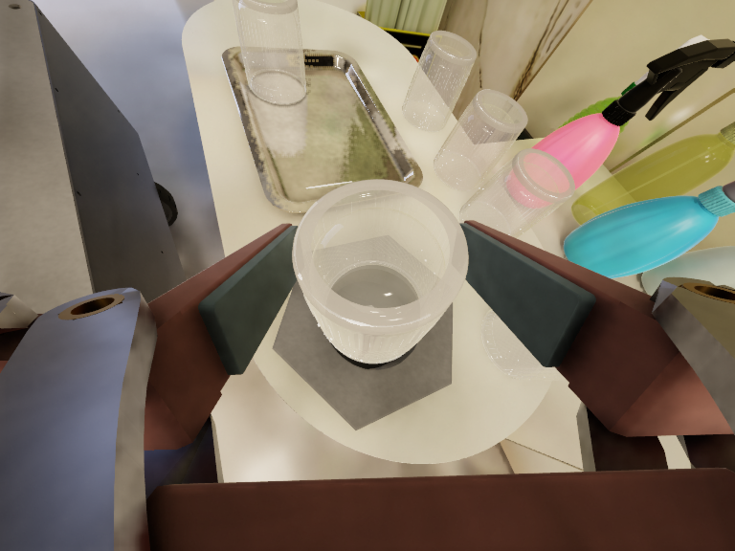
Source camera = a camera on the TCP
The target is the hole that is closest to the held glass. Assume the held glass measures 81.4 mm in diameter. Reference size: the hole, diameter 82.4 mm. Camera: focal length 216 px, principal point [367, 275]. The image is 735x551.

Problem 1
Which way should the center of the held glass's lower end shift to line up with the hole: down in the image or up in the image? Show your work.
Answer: Leading end at [372, 307], hole at [375, 314]
Gap along the axis ≈ 9.9 mm
Pushed straight in, it lands at [370, 310]
Its miss has a component of 4.4 px up in the image
Scale that way ≈ 1.21 px/mm
Offset = 4.4 / 1.21 = 3.6 mm
So: down
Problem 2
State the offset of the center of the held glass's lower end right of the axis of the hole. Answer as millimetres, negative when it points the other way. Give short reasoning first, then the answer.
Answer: Leading end at [372, 307], hole at [375, 314]
Gap along the axis ≈ 9.9 mm
Pushed straight in, it lands at [370, 310]
Its miss has a component of 5.0 px left
Scale that way ≈ 1.19 px/mm
Offset = 5.0 / 1.19 = 4.2 mm
So: -4.2
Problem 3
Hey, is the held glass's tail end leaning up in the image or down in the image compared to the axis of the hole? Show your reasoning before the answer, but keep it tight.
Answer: Leading end at [372, 307]
50 mm back along its center line: [375, 282]
If it were straight, that would be at [392, 286]
The difference has a component of 3.2 px up in the image
At about 1.66 px/mm, that's 3.2 / 1.66 = 1.9 mm
Its tail end leans asin(1.9 / 50) = 2° that way, so its leading end points down in the image
So: up
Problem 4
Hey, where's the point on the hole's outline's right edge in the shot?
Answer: [422, 316]
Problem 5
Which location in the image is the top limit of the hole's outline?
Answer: [374, 268]
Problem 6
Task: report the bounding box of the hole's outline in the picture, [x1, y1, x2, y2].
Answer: [323, 268, 422, 369]
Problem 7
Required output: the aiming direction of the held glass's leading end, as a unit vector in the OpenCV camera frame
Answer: [-0.01, 0.41, 0.91]
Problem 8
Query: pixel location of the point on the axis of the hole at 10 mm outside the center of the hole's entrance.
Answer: [378, 312]
